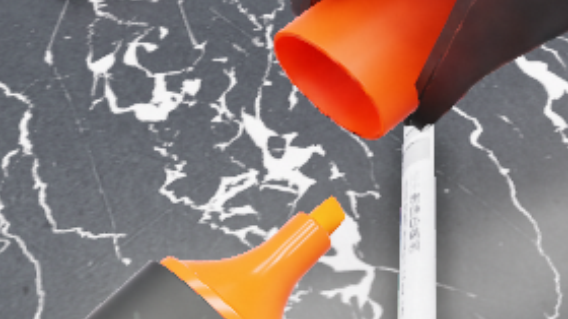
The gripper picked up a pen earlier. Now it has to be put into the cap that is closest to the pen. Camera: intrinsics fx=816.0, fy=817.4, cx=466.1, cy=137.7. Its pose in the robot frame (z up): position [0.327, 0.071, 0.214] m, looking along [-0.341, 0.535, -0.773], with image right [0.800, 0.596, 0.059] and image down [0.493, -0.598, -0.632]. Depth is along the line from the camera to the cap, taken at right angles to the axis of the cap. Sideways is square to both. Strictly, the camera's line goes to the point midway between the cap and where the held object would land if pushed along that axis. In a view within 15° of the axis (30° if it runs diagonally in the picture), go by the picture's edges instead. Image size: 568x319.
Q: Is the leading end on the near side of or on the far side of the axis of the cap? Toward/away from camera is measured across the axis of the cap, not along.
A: Near side

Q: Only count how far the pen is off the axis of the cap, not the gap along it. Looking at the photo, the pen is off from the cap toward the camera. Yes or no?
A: Yes

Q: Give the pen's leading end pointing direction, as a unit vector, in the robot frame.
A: [0.02, 1.00, 0.04]

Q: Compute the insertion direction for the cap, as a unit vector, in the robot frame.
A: [0.00, 1.00, -0.04]

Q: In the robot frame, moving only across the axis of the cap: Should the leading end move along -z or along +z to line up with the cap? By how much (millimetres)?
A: +z, 6.2 mm

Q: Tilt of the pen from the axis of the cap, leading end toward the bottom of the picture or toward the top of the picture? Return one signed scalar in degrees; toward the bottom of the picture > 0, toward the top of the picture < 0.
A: -2

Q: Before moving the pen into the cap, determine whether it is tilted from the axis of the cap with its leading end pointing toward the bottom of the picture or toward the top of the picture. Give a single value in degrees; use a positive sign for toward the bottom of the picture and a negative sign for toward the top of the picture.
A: -2

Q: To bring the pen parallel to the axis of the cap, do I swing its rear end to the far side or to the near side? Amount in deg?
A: Near side, 4 degrees

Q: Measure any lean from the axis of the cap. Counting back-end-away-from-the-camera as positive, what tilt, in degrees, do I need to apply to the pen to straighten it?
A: -4 degrees

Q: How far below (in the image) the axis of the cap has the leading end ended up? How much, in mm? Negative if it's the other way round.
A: 16.8
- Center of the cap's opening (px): [327, 86]
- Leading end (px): [341, 203]
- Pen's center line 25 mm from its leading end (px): [227, 312]
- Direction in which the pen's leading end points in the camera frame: [0.61, -0.61, 0.50]
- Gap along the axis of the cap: 14.1 mm
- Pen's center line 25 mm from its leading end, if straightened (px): [227, 308]
